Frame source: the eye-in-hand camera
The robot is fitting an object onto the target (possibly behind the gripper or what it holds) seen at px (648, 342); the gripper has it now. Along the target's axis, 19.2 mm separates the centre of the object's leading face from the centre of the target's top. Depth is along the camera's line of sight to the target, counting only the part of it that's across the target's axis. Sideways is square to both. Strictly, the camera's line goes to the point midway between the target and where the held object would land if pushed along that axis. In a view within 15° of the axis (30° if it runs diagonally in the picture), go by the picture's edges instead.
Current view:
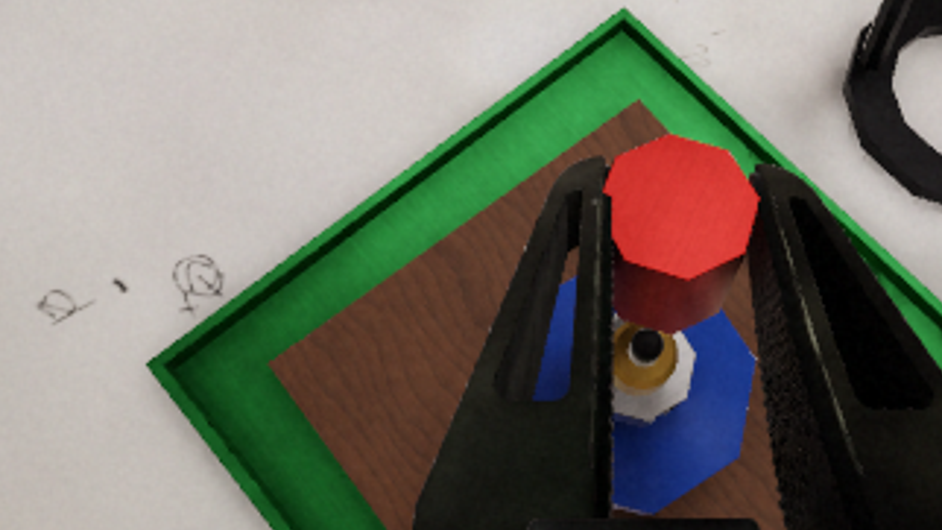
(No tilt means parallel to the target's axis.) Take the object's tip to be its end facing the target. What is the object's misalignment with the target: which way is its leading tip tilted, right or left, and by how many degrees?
Right, 4 degrees
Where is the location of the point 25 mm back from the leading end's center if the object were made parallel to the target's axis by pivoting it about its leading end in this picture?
(685, 220)
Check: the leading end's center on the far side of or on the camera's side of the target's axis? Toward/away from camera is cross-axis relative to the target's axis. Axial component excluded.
far side
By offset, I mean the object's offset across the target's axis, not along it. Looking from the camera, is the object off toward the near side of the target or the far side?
Far side
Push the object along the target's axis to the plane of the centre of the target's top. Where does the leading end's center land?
(652, 298)
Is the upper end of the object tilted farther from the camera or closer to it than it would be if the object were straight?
farther
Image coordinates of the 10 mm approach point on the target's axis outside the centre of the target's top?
(653, 331)
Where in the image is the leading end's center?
(664, 270)
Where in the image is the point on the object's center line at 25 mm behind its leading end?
(677, 209)
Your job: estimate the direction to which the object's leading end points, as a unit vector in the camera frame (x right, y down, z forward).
[-0.02, 0.39, 0.92]
